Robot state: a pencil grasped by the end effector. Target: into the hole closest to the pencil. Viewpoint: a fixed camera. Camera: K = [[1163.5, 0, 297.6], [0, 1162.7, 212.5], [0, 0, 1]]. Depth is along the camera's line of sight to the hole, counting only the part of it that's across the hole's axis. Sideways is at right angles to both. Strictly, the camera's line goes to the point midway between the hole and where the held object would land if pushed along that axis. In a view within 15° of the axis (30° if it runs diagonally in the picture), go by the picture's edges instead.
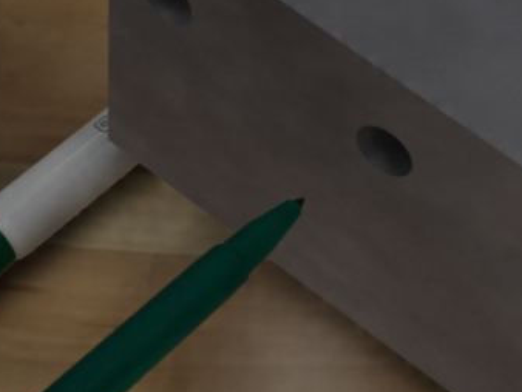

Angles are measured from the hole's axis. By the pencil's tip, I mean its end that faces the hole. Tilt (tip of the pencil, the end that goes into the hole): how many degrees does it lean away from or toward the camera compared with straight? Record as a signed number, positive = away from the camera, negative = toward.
12.3°
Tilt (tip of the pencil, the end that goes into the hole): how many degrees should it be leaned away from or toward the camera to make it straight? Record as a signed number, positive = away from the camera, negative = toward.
-12.3°
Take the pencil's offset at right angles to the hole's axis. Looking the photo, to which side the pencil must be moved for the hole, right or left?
Right
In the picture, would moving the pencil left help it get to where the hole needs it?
No
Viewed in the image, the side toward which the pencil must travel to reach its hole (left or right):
Right
